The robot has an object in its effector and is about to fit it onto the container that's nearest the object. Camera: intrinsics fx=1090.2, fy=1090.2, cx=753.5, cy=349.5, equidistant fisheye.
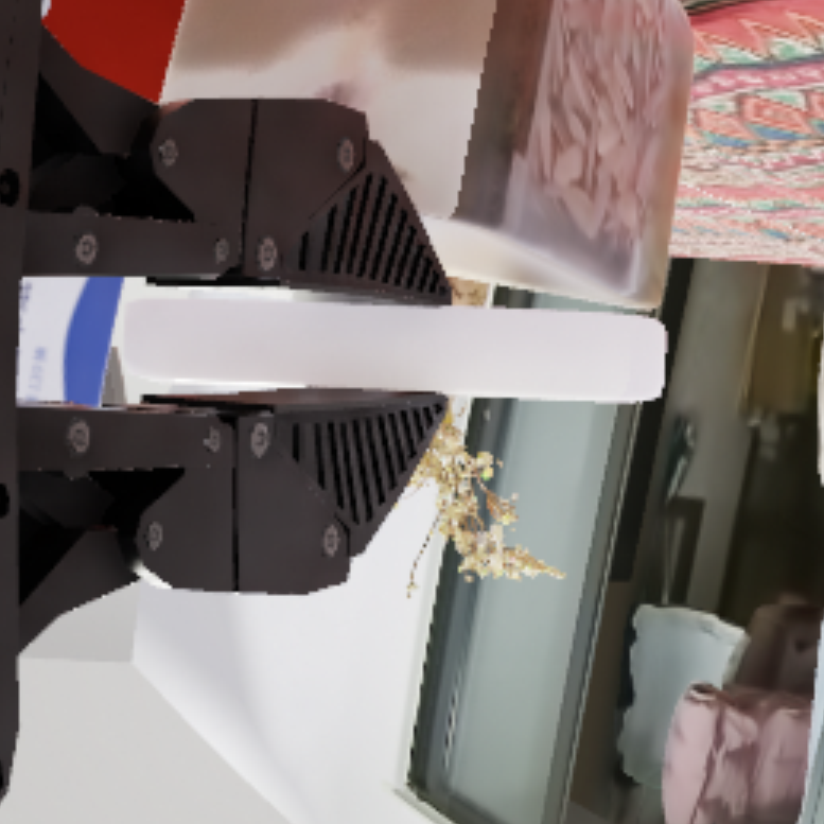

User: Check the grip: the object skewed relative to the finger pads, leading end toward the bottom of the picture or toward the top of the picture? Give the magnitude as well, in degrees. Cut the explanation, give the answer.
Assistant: up, 89°
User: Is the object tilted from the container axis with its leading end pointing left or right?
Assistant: left
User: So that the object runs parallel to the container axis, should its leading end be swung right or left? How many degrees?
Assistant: right, 10°
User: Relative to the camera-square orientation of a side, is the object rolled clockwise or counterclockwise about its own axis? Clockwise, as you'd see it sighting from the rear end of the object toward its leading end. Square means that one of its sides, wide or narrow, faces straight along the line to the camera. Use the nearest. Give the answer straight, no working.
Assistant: counterclockwise
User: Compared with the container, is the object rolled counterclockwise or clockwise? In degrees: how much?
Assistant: clockwise, 17°
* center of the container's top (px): (429, 250)
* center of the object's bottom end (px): (413, 318)
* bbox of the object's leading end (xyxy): [141, 292, 593, 335]
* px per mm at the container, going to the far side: 0.3
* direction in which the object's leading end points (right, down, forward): [0.03, -1.00, 0.03]
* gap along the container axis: 20.7 mm
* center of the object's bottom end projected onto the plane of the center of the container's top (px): (429, 243)
